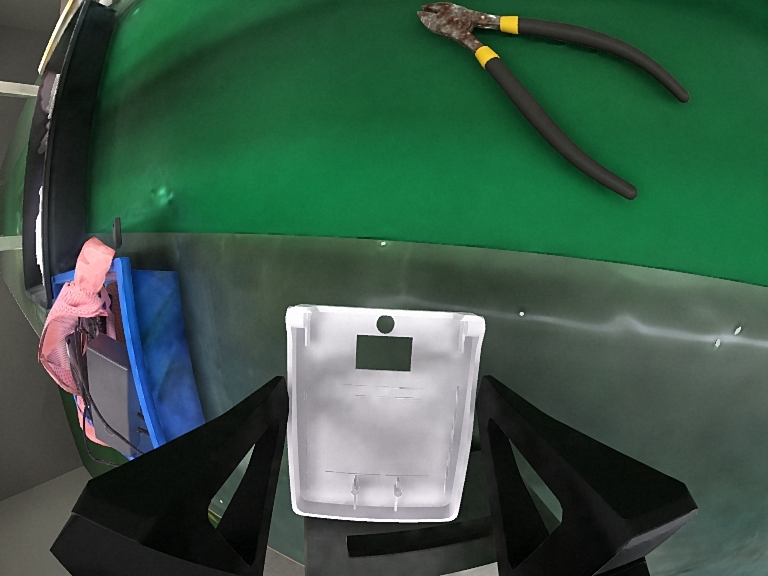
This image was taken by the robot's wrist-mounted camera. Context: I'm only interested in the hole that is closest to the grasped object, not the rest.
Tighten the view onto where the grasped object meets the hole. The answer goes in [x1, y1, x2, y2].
[110, 156, 530, 576]
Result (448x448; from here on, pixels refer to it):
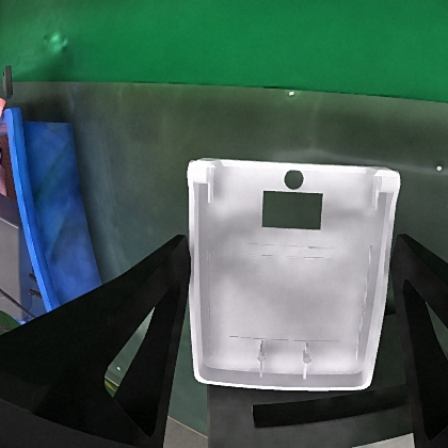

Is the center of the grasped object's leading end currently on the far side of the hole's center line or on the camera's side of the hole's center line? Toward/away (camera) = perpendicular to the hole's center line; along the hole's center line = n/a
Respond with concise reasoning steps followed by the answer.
Leading end at (282, 382), hole at (344, 406)
Gap along the axis ≈ 5.0 mm
Pushed straight in, it lands at (282, 390)
Its miss has a component of 8.7 px away from the camera
Scale that way ≈ 1.79 px/mm
Offset = 8.7 / 1.79 = 4.9 mm
So: Far side

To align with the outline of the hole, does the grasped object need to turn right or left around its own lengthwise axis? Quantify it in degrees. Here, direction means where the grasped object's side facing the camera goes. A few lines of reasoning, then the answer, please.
Across its leading end, its midline runs from (199, 375) to (365, 382)
Matched to the hole, that would run from (197, 384) to (361, 373)
So it's rolled about 10° left
So: 10° right

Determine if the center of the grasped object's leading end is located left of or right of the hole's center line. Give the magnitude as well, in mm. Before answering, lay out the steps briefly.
Leading end at (282, 382), hole at (344, 406)
Gap along the axis ≈ 5.0 mm
Pushed straight in, it lands at (282, 390)
Its miss has a component of 63.9 px left
Scale that way ≈ 2.56 px/mm
Offset = 63.9 / 2.56 = 25.0 mm
So: 25.0 mm left

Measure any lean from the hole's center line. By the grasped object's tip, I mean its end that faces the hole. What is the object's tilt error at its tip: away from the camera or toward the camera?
The tip is off by 6° toward the camera.

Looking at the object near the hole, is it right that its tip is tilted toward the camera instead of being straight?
Yes
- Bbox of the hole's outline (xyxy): [251, 380, 429, 428]
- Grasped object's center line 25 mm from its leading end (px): (285, 332)
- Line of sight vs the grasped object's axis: 49°
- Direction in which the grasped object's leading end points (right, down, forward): [-0.05, 1.00, 0.06]
